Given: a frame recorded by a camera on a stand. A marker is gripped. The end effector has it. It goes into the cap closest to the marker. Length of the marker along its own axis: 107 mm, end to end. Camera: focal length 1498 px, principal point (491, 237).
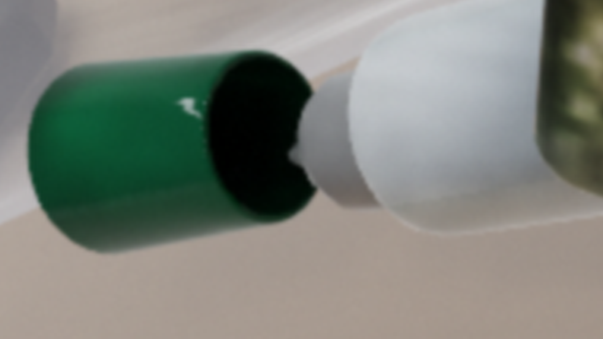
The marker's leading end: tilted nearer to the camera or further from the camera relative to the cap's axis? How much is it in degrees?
3° further
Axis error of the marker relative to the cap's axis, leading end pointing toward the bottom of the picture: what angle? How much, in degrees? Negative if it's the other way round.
3
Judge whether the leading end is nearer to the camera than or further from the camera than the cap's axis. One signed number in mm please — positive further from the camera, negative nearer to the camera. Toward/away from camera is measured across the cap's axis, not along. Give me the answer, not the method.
1.3
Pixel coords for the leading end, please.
(292, 155)
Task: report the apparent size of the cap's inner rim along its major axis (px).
159
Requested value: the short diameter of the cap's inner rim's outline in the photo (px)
113
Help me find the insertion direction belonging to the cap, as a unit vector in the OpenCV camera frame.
[-0.79, 0.05, 0.61]
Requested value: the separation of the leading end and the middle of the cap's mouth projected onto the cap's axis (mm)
1.3
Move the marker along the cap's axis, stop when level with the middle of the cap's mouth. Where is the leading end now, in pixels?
(281, 156)
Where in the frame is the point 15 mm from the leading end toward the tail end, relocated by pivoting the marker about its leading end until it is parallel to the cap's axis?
(426, 139)
